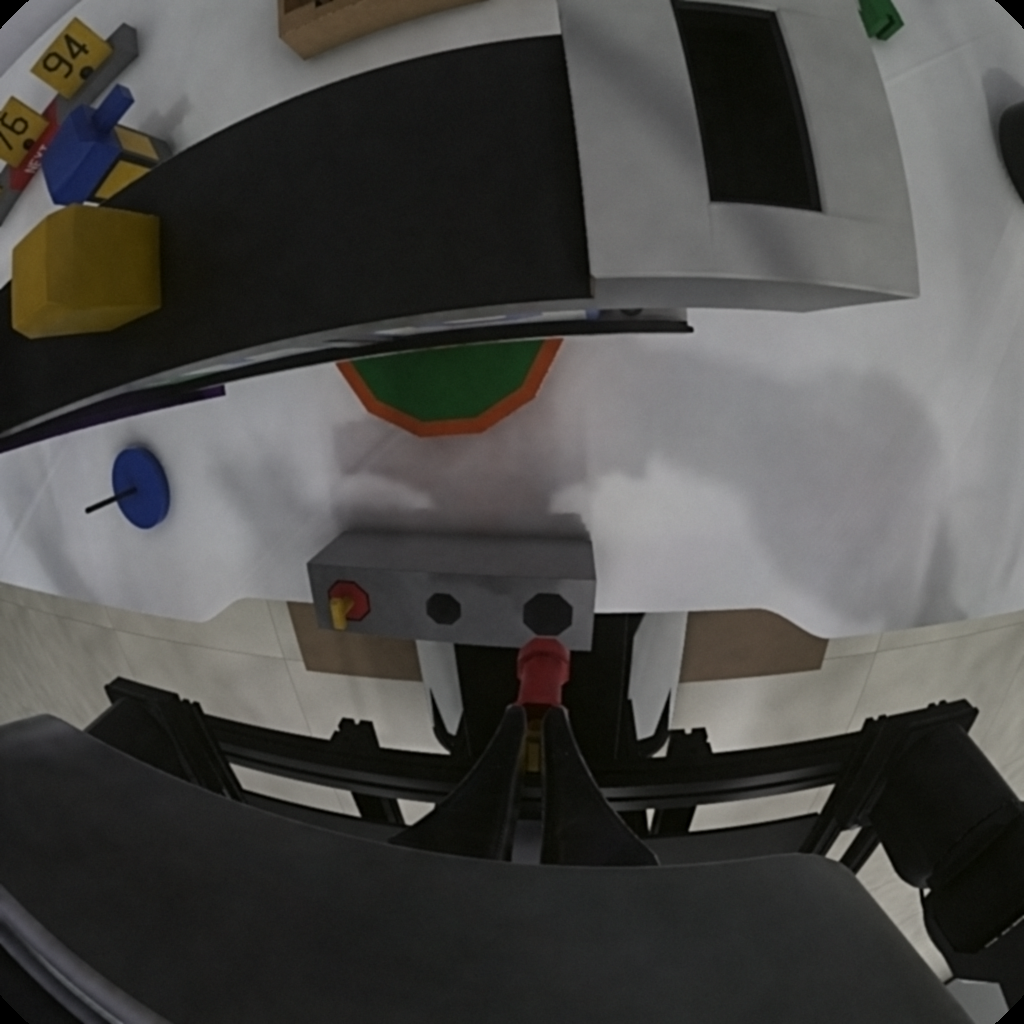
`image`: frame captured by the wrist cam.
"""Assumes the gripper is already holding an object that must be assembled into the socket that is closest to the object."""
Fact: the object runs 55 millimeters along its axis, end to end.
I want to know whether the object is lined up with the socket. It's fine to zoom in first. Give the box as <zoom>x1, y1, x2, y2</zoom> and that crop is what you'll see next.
<zoom>410, 530, 650, 770</zoom>
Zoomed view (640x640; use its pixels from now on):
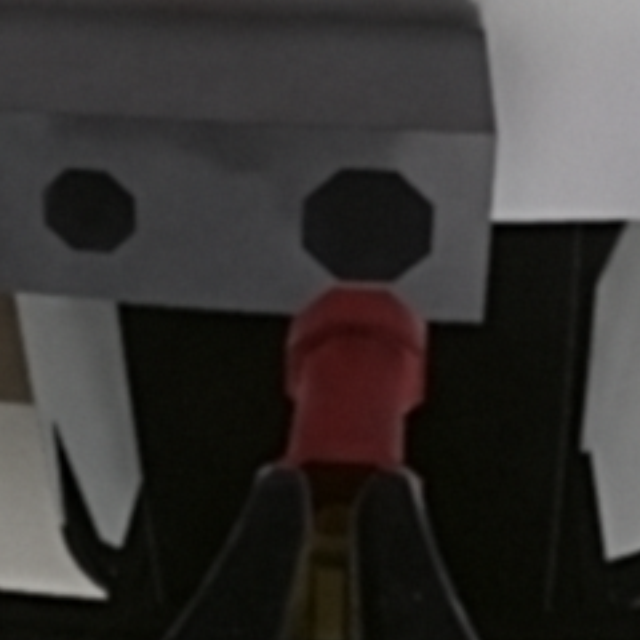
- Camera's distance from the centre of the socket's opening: 21.1 cm

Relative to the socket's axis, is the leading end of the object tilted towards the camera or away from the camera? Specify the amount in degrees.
2° away

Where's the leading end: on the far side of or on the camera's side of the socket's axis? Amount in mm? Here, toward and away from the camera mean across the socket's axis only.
3.5 mm to the far side

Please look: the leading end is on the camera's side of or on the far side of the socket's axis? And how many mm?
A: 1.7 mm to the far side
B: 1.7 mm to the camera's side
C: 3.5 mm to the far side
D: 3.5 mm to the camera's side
C
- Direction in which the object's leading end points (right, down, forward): [0.12, -0.29, 0.95]
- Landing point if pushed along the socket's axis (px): (366, 245)
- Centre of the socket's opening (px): (367, 227)
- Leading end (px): (358, 338)

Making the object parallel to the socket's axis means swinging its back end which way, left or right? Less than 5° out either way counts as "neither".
neither
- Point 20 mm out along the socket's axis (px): (361, 295)
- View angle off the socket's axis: 31°
